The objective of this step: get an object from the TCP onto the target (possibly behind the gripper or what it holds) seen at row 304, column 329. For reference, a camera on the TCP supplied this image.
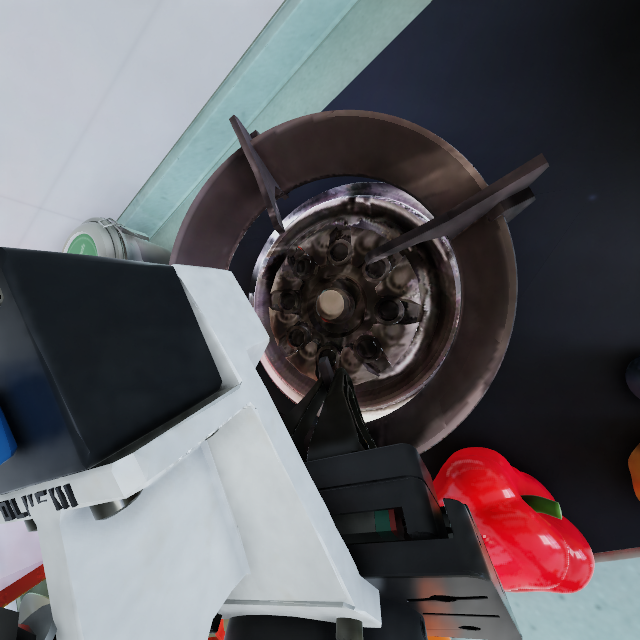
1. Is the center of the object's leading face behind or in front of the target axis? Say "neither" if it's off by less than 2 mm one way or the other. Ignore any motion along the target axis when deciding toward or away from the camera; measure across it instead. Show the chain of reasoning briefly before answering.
Leading end at [323, 300], target at [329, 304]
Gap along the axis ≈ 9.7 mm
Pushed straight on, it lands at [327, 301]
Its miss has a component of 3.1 px away from the viewer
Scale that way ≈ 1.05 px/mm
Offset = 3.1 / 1.05 = 3.0 mm
Answer: behind
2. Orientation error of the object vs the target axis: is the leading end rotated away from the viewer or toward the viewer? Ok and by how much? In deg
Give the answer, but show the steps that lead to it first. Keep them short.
If it were straight, the object would be seen about 23° from end-on
It's seen about 22° from end-on
Its rear end leans 23 - 22 = 1° toward the viewer, so its leading end points away from the viewer
Answer: away, 1°
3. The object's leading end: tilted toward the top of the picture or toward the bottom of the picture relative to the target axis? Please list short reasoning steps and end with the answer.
Leading end at [323, 300]
50 mm back along its center line: [296, 289]
If it were straight, that would be at [293, 292]
The difference has a component of 3.6 px toward the top of the picture
At about 1.55 px/mm, that's 3.6 / 1.55 = 2.3 mm
Its rear end leans asin(2.3 / 50) = 3° that way, so its leading end points toward the bottom of the picture
Answer: down
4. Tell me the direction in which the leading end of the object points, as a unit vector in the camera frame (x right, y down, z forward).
[0.36, 0.06, 0.93]
